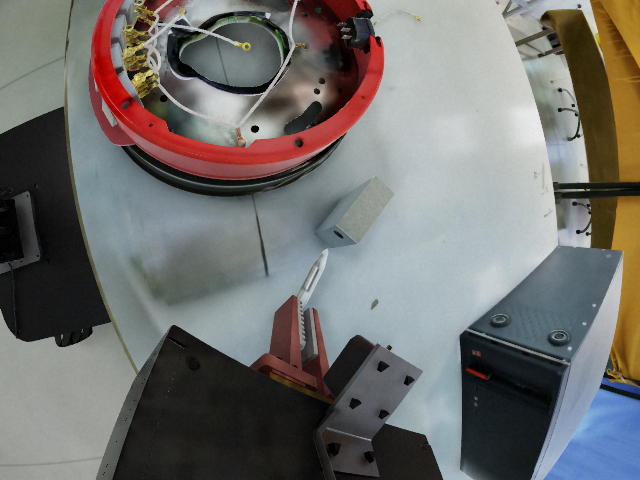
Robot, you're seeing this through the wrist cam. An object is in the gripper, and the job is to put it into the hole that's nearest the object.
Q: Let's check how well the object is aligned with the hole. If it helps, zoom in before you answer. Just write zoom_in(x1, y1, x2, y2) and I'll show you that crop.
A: zoom_in(270, 190, 370, 290)
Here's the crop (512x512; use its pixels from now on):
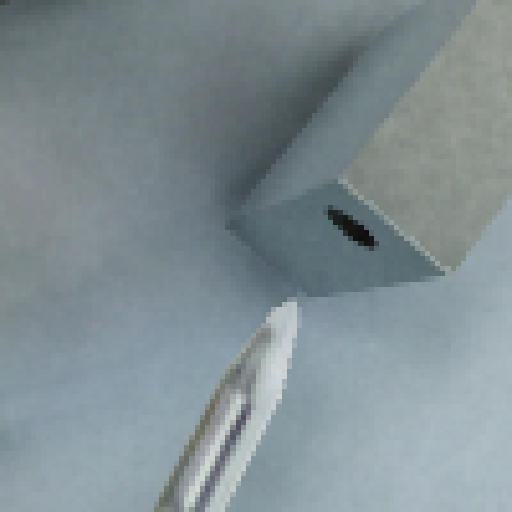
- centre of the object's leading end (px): [293, 301]
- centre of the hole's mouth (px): [350, 227]
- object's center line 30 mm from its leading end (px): [198, 489]
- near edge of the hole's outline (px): [356, 220]
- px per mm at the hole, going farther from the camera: 1.9
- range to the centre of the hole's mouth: 20.6 cm
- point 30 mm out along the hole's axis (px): [219, 396]
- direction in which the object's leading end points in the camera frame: [0.43, -0.81, 0.41]

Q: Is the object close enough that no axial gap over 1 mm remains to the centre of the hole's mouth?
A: no
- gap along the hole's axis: 13 mm
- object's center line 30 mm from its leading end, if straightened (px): [159, 474]
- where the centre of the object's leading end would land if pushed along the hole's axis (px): [350, 228]

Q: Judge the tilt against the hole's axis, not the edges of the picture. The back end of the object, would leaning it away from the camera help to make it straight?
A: Yes

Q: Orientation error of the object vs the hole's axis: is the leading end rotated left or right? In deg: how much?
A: left, 10°

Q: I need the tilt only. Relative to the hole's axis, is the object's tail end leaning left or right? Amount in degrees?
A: right, 10°

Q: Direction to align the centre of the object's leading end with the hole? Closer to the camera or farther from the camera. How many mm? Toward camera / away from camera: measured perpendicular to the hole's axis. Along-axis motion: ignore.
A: Can't tell exactly from this view: probably between 9 mm closer and 3 mm farther. I'd look again from closer, or from another side.
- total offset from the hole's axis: 0 mm
